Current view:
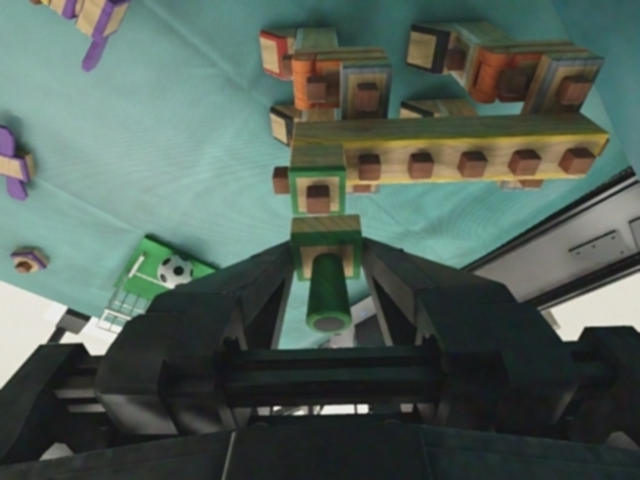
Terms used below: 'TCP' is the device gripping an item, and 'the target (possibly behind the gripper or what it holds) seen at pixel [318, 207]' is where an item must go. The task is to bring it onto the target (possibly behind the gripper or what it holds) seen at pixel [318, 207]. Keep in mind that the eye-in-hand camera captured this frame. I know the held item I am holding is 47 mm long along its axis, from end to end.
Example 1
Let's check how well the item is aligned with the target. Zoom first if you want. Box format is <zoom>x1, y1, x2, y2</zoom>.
<zoom>220, 160, 390, 330</zoom>
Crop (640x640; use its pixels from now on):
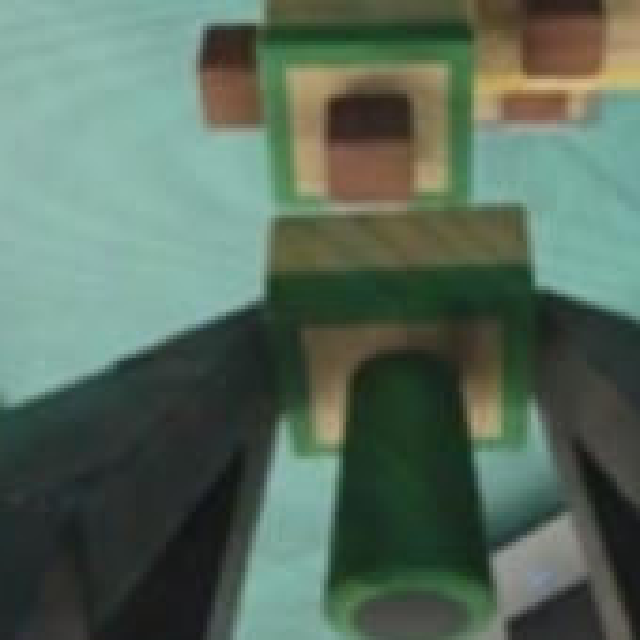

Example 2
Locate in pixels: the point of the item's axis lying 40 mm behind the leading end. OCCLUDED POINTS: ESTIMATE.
(409, 560)

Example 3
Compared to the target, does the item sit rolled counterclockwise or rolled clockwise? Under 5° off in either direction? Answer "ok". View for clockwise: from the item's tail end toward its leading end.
ok

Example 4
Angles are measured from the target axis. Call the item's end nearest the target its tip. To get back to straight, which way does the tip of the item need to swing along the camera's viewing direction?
Away from the camera

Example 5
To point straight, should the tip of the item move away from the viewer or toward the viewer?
away

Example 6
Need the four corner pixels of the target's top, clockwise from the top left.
(323, 142), (412, 140), (413, 210), (328, 212)

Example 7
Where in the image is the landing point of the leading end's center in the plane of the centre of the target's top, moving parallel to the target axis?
(399, 174)

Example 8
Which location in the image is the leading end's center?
(402, 289)

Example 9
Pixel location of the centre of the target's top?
(369, 177)

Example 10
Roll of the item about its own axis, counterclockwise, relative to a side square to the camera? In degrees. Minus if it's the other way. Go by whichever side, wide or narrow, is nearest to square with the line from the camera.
2

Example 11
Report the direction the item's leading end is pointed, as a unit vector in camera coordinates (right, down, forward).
[0.00, -0.75, 0.66]

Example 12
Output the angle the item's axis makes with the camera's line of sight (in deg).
48°

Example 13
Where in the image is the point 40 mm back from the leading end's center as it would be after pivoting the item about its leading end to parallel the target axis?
(409, 541)
